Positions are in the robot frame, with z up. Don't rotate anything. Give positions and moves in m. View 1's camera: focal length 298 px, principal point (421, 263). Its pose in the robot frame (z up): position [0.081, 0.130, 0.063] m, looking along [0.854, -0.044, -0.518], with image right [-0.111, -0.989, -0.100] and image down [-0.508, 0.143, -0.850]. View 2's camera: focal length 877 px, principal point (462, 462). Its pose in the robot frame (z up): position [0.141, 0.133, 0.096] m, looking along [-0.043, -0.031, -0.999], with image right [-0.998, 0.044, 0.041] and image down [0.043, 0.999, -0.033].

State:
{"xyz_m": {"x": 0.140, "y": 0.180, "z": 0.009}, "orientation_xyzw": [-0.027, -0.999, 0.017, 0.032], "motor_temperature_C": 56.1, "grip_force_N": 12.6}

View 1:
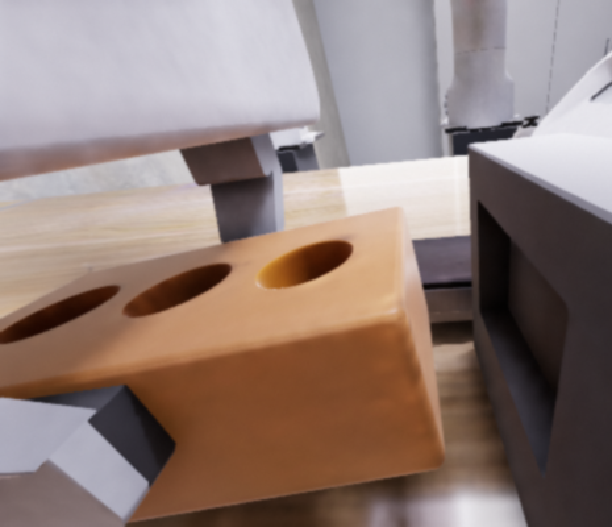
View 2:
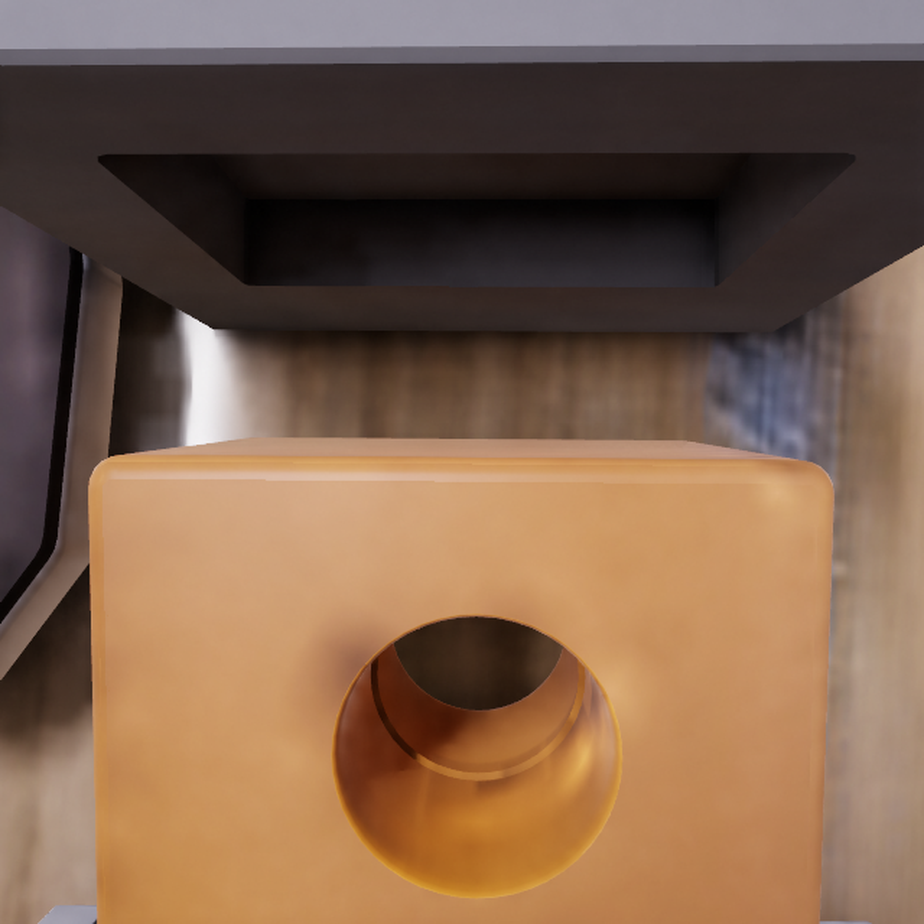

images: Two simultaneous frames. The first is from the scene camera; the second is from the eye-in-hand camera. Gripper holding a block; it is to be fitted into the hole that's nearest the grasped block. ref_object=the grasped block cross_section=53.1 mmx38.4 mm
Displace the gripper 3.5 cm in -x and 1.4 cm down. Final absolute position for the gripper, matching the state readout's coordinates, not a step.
{"x": 0.105, "y": 0.180, "z": -0.005}
